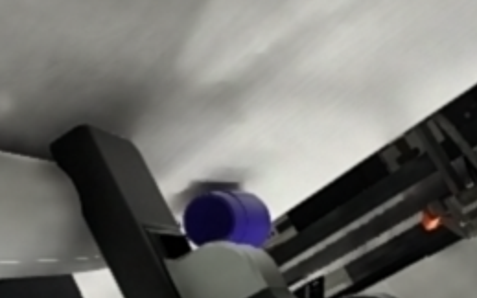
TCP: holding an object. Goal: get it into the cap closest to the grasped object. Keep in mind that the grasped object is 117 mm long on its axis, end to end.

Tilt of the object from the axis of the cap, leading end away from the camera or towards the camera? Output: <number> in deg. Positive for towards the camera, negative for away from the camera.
-1
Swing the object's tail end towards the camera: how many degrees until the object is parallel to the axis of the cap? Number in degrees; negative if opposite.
-1
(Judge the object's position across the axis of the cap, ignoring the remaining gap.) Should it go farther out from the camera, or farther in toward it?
Farther in toward the camera, 2.8 mm.
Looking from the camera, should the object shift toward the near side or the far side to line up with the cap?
Near side
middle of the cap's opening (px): x=208, y=221
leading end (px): x=176, y=228
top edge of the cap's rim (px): x=209, y=197
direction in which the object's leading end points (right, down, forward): [0.38, -0.01, 0.92]
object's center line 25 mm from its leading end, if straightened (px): x=130, y=228
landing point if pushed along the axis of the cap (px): x=197, y=229
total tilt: 1°
